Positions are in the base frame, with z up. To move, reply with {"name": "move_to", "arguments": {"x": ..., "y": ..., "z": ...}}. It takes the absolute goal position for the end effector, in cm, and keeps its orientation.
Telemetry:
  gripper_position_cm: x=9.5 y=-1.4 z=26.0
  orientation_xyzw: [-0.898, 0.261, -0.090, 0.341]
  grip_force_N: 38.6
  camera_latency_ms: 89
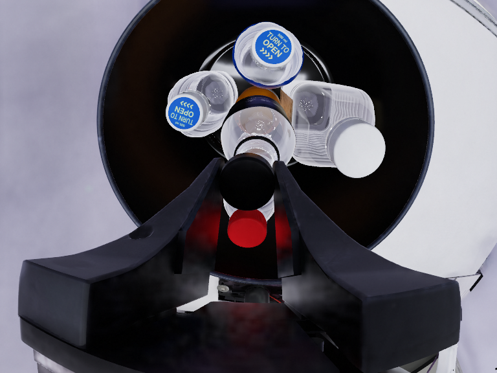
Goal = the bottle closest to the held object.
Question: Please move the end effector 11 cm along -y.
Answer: {"name": "move_to", "arguments": {"x": 9.5, "y": -12.4, "z": 26.0}}
